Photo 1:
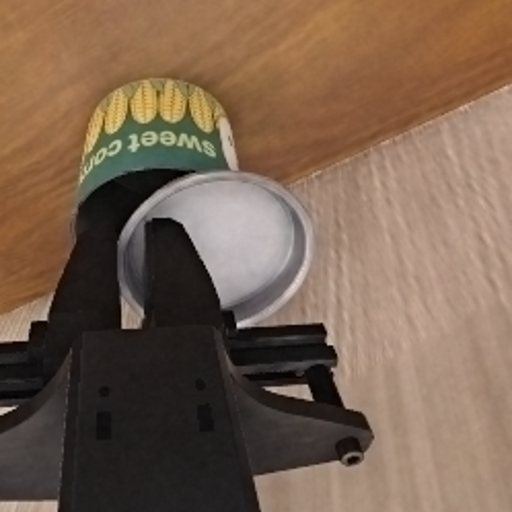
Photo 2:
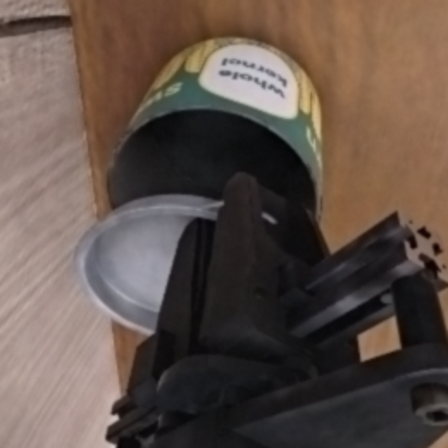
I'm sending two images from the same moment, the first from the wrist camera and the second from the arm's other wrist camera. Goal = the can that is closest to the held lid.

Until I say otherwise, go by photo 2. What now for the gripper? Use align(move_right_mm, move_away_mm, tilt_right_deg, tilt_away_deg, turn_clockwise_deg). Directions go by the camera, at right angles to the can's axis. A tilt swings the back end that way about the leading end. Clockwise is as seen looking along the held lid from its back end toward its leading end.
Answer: align(1.6, -18.1, -7, -8, 0)
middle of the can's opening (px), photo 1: (160, 231)
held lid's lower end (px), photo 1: (211, 242)
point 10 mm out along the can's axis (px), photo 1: (160, 254)
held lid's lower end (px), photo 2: (185, 261)
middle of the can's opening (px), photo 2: (208, 200)
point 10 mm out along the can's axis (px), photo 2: (203, 221)
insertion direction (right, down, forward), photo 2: [0.27, -0.52, 0.81]
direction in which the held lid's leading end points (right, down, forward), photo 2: [0.16, -0.66, 0.74]
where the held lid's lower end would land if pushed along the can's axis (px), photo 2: (191, 242)
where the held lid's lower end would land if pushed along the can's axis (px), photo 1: (209, 221)
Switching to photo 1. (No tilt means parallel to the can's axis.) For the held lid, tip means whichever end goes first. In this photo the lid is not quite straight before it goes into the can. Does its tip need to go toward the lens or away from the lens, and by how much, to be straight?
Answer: Toward the lens, 9°
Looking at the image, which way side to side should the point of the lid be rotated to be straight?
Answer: Right
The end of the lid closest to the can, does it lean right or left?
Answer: It leans left.
